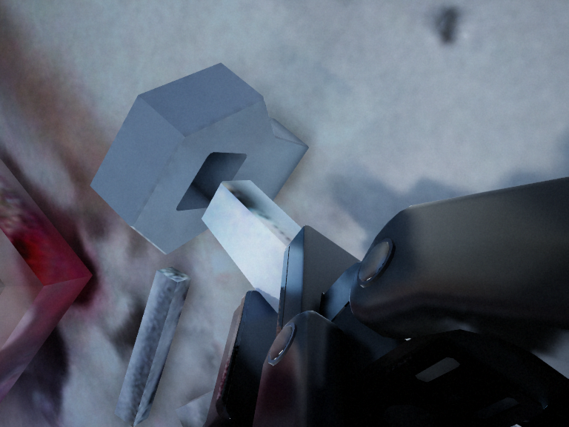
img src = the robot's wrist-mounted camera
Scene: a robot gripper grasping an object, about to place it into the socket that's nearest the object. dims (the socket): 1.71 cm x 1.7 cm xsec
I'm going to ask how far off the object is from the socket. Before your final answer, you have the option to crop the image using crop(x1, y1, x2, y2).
crop(100, 70, 330, 300)
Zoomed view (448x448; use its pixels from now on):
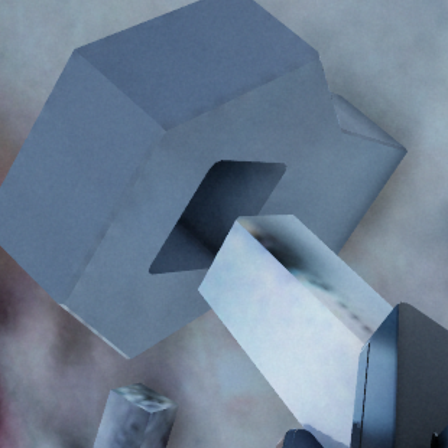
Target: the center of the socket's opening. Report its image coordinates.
(220, 217)
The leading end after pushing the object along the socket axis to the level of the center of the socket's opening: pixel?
(207, 214)
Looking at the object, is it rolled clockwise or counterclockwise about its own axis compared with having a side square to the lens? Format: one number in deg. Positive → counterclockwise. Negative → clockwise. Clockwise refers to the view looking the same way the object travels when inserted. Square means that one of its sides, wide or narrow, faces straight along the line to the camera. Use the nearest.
30
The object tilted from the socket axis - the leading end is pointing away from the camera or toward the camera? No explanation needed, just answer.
away
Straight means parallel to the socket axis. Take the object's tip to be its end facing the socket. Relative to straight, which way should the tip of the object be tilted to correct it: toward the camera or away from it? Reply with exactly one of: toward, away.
toward
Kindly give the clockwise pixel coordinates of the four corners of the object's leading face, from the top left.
(234, 215), (297, 213), (254, 278), (189, 285)
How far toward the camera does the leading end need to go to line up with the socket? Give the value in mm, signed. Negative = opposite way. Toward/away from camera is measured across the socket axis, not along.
-3
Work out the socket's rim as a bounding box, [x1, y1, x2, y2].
[144, 159, 290, 275]
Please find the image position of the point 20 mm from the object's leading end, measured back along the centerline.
(352, 366)
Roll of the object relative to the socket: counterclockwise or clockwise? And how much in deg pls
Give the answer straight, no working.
counterclockwise, 4°
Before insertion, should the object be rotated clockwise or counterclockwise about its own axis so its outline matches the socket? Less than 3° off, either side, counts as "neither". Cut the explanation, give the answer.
clockwise
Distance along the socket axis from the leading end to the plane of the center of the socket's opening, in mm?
7 mm
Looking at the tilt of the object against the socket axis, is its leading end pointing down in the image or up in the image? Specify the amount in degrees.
up, 5°
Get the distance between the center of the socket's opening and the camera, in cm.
13.6 cm
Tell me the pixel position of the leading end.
(244, 248)
